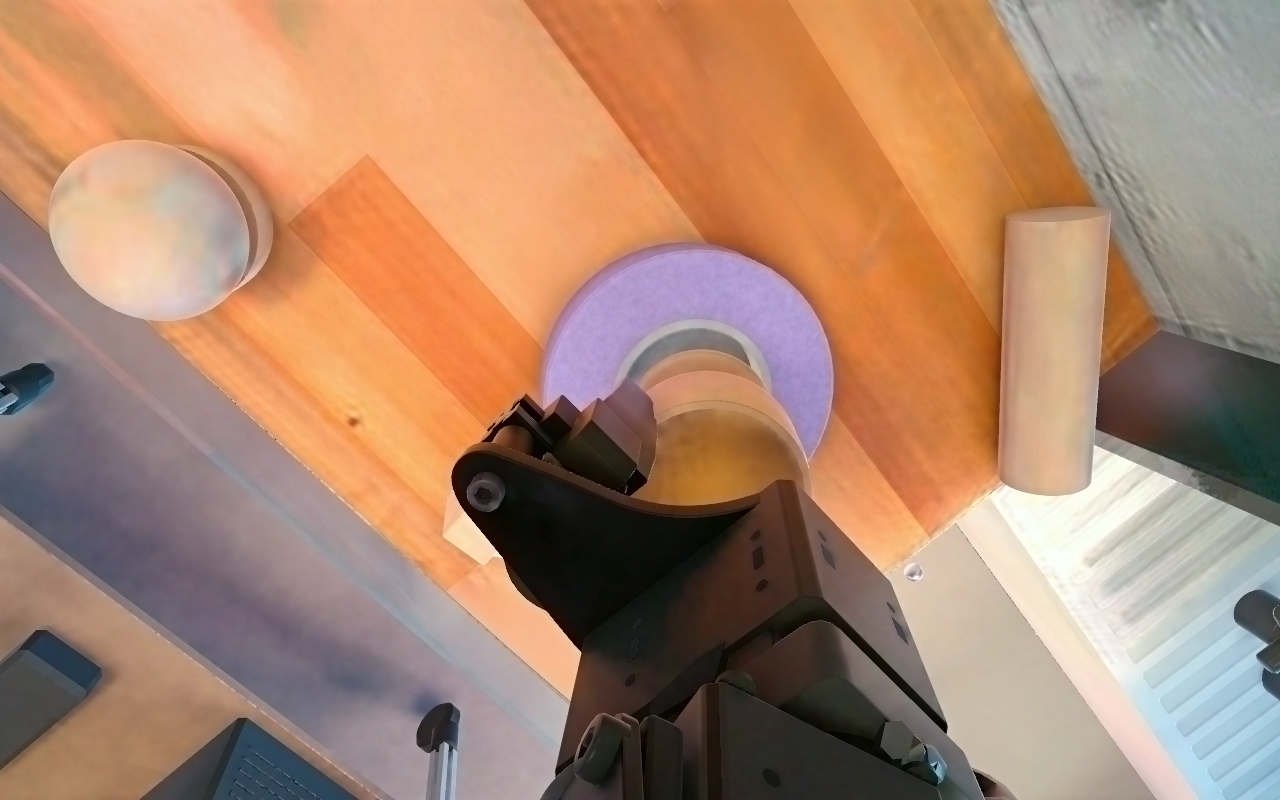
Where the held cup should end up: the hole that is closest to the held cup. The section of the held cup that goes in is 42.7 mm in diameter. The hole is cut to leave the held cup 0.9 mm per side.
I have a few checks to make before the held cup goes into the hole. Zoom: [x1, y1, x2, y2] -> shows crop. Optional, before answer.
[500, 250, 840, 590]
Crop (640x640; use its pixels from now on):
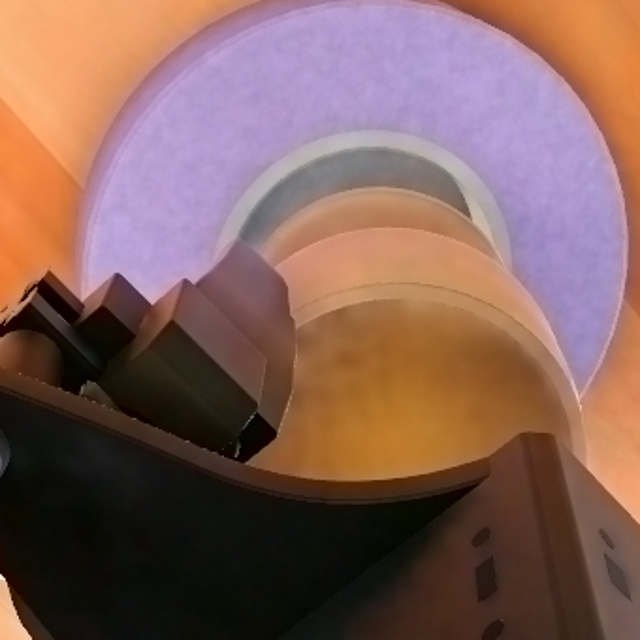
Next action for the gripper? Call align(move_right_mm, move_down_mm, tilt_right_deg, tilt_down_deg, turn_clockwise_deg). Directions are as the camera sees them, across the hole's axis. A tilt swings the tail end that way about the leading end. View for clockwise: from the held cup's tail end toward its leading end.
align(0.2, -2.9, 12, 1, 0)
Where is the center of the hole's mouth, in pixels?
x=363, y=281
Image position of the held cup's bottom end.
x=377, y=320
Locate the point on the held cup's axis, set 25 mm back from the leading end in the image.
x=384, y=377
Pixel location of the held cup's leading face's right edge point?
x=515, y=321
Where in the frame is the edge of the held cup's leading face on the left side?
x=239, y=319
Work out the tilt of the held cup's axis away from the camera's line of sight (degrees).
19
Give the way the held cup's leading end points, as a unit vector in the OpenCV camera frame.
[0.03, -0.29, 0.96]
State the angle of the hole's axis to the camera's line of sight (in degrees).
23
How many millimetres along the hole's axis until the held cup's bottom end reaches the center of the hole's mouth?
10.6 mm
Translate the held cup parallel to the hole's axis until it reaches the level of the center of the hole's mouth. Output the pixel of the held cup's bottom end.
x=361, y=298
